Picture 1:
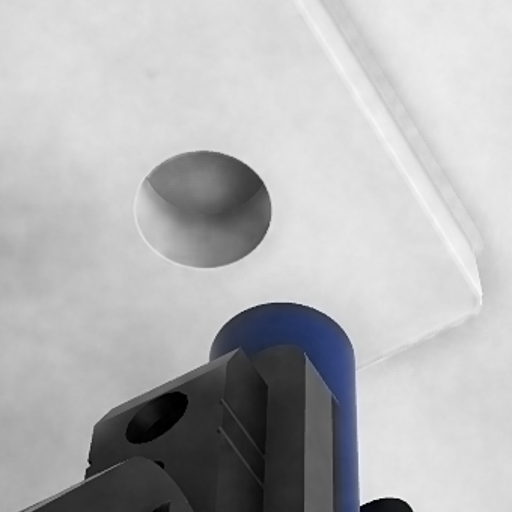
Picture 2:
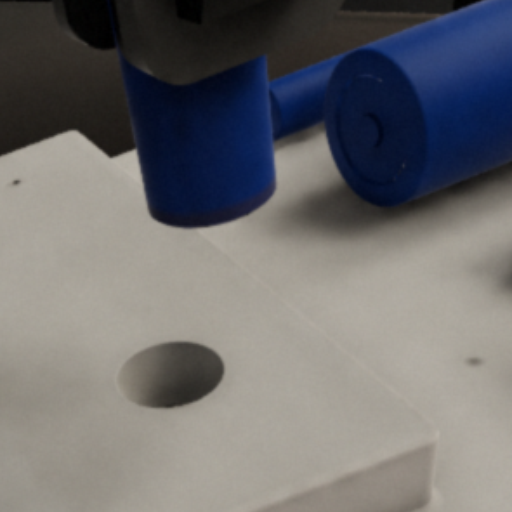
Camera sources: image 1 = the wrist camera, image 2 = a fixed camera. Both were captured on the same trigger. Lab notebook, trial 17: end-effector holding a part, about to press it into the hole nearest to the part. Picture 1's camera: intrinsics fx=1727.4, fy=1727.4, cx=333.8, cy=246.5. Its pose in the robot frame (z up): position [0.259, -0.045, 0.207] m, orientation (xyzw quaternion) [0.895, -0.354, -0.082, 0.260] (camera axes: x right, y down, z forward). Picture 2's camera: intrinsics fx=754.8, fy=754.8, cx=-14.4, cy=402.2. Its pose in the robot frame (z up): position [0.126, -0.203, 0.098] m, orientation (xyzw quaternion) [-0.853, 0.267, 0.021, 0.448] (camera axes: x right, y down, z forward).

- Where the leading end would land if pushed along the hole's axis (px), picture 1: [279, 222]
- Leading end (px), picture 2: [210, 198]

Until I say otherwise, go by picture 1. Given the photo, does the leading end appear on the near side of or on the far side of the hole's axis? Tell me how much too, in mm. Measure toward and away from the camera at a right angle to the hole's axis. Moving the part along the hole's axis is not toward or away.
Far side, 1.4 mm
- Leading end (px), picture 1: [282, 360]
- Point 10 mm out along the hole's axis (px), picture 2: [160, 322]
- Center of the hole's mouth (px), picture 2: [168, 372]
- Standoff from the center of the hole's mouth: 30.1 mm
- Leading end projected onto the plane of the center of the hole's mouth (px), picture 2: [229, 376]
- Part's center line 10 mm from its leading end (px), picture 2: [200, 124]

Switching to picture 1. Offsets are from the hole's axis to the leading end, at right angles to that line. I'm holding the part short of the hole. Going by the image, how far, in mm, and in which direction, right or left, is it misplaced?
9.5 mm, right

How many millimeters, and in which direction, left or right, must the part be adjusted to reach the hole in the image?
9.5 mm, left
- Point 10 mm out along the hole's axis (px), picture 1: [201, 253]
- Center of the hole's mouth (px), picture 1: [203, 211]
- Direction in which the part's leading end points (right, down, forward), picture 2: [0.30, 0.75, 0.58]

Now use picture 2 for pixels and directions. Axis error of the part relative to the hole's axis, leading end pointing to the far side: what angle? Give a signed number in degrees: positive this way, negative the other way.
-0.5

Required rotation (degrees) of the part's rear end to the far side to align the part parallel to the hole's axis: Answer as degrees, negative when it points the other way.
-0.5
